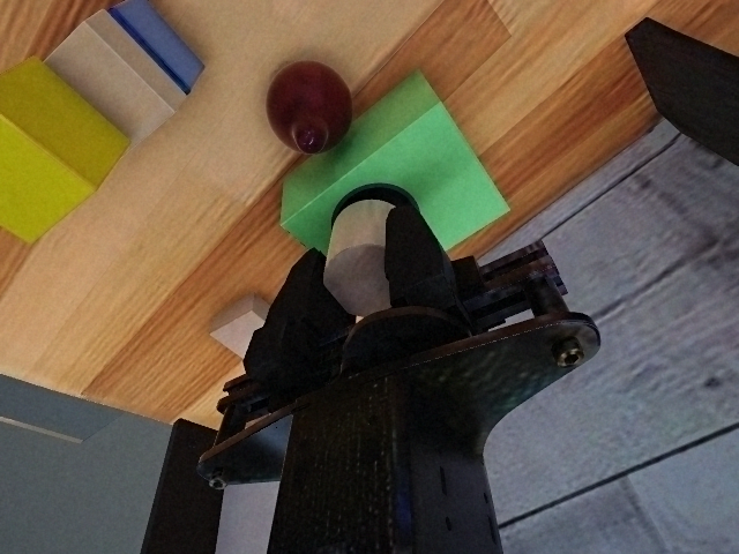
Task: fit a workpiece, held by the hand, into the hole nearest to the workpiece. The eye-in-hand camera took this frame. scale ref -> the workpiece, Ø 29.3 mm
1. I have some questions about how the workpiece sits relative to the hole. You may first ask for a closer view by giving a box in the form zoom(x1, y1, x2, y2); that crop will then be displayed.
zoom(290, 140, 480, 330)
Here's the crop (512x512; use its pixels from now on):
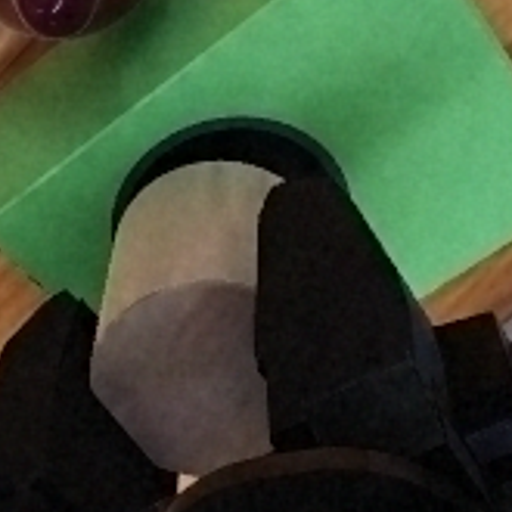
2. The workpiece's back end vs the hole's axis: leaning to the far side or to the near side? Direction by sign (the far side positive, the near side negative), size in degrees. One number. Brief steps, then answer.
If it were straight, the workpiece would be seen about 36° from end-on
It's seen about 31° from end-on
Its back end leans 36 - 31 = 5° to the near side, so its leading end points to the far side
So: -5
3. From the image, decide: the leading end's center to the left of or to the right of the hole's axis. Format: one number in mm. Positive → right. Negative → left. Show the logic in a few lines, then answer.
Leading end at [220, 255], hole at [232, 224]
Gap along the axis ≈ 7.5 mm
Pushed straight in, it lands at [215, 225]
Its miss has a component of 17.1 px left
Scale that way ≈ 7.01 px/mm
Offset = 17.1 / 7.01 = 2.4 mm
So: -2.4
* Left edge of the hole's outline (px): [126, 247]
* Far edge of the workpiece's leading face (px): [237, 341]
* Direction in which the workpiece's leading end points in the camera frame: [0.03, -0.59, 0.80]
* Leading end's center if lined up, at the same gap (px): [238, 255]
